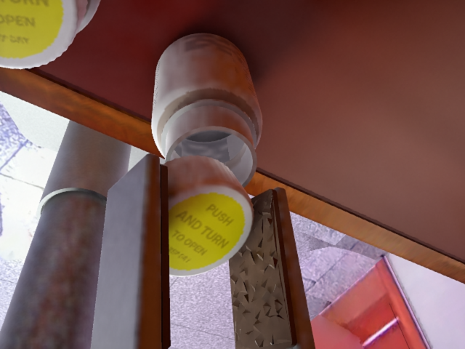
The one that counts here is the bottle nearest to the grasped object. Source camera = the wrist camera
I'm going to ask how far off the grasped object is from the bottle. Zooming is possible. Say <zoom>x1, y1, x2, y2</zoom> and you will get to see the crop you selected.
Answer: <zoom>50, 60, 280, 290</zoom>
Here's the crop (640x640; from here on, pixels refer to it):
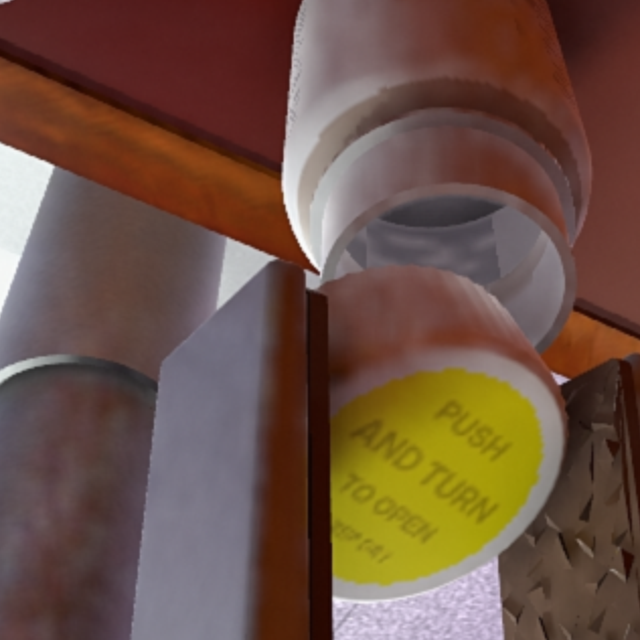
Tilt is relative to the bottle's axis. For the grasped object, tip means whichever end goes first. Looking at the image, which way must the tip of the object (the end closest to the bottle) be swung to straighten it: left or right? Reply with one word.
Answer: right
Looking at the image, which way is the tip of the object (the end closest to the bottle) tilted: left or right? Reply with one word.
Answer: left
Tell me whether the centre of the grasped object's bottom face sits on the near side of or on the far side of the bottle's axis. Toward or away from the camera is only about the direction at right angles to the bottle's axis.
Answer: Far side
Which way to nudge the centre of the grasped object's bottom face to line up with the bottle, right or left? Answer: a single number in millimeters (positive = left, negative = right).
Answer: -9.5
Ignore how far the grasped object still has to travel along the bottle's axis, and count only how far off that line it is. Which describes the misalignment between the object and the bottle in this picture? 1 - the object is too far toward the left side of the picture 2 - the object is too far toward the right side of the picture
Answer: 1
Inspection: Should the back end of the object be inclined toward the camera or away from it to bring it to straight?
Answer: The back end should be inclined 3.0° away from the camera.
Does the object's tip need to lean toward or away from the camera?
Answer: It needs to lean toward the camera.
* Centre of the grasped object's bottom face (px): [376, 401]
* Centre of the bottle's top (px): [449, 292]
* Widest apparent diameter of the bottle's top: 257 px
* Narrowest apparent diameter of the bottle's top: 205 px
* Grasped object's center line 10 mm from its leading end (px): [403, 454]
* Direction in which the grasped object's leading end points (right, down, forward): [-0.38, -0.53, 0.75]
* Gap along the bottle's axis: 10.0 mm
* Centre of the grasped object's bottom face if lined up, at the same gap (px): [455, 345]
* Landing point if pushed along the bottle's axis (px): [375, 347]
